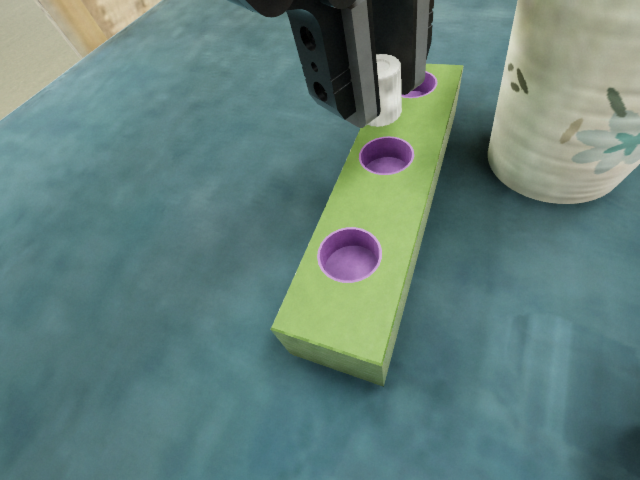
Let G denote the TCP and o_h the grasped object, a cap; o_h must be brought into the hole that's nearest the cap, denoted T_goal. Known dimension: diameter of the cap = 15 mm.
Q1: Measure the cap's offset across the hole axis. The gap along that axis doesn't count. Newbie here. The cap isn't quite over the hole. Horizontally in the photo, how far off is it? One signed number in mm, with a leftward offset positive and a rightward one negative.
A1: +2.0 mm
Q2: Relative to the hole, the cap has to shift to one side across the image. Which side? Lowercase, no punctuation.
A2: right
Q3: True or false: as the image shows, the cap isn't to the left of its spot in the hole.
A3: False
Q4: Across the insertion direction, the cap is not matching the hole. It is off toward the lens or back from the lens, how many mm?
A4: Back from the lens, 0.9 mm.
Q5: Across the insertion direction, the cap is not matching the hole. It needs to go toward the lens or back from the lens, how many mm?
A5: Toward the lens, 0.9 mm.
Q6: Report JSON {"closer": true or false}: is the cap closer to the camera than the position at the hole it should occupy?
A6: {"closer": false}
